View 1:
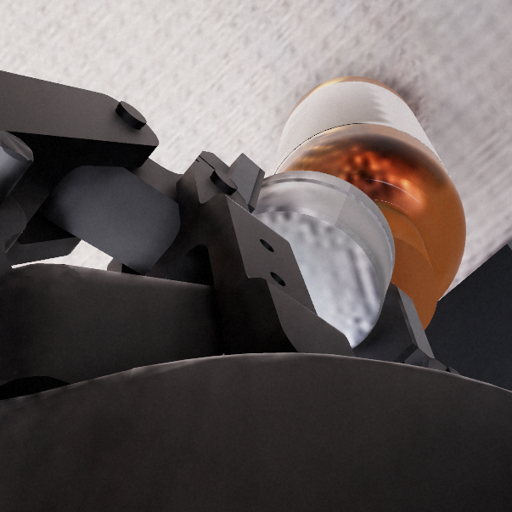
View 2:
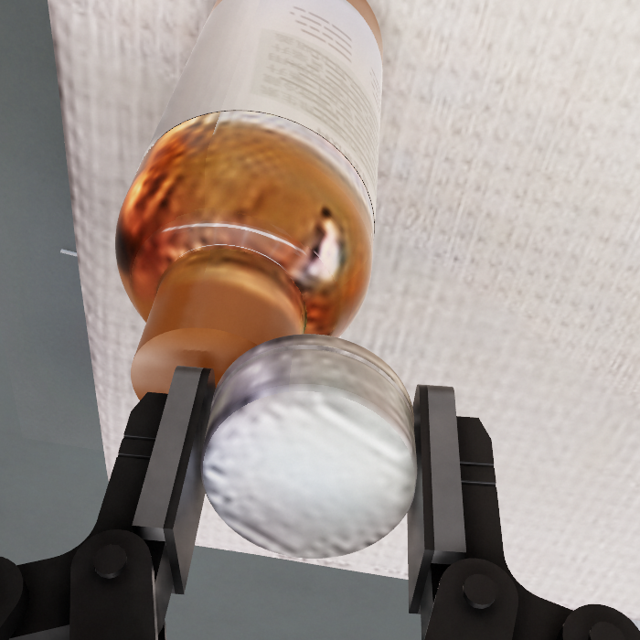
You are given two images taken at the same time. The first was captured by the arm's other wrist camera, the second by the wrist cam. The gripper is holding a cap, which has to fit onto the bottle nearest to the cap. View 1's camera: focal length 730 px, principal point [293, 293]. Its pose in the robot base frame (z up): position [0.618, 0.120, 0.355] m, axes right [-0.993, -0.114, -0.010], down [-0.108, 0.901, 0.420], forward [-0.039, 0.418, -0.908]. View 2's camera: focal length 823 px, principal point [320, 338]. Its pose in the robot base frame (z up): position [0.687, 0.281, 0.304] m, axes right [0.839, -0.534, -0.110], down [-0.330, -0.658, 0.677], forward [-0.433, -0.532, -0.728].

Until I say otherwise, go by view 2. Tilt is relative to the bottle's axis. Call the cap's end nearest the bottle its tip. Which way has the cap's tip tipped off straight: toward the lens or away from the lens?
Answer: Away from the lens, by 14°.

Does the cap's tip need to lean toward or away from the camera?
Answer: It needs to lean toward the camera.
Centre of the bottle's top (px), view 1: [369, 298]
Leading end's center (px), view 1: [308, 250]
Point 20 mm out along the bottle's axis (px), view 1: [376, 335]
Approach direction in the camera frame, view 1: [0.01, -0.42, 0.91]
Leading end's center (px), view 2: [312, 421]
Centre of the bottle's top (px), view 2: [212, 389]
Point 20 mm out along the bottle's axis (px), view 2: [190, 465]
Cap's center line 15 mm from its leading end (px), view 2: [306, 468]
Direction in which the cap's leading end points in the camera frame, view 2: [0.06, -0.49, 0.87]
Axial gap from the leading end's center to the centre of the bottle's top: 5.1 mm
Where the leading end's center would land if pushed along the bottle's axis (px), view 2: [315, 402]
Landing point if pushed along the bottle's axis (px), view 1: [307, 242]
